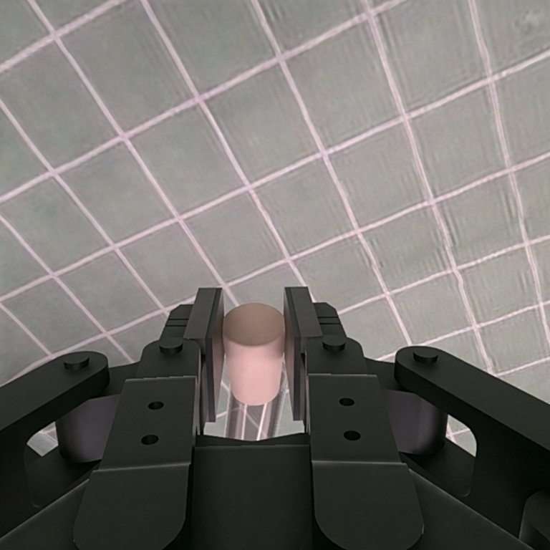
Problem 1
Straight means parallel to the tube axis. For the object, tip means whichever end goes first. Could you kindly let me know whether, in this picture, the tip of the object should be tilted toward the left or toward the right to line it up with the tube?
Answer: The tip should be tilted toward the left.

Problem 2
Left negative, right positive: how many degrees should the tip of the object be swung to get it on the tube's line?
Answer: -7°

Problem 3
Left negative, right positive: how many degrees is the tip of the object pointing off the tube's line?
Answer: 7°

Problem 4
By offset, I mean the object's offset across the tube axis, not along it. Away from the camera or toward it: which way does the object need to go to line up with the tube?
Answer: away

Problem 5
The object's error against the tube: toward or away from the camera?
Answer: Toward

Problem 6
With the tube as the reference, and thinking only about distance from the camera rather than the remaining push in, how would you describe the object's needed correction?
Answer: Further from the camera

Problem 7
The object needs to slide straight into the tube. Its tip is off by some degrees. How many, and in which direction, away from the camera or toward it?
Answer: 2 degrees, away from the camera.

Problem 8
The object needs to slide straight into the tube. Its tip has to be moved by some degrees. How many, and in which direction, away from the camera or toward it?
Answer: 2 degrees, toward the camera.

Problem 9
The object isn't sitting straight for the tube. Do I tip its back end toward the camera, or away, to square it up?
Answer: Away

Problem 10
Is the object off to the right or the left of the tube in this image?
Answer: The left

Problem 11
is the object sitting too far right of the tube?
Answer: no
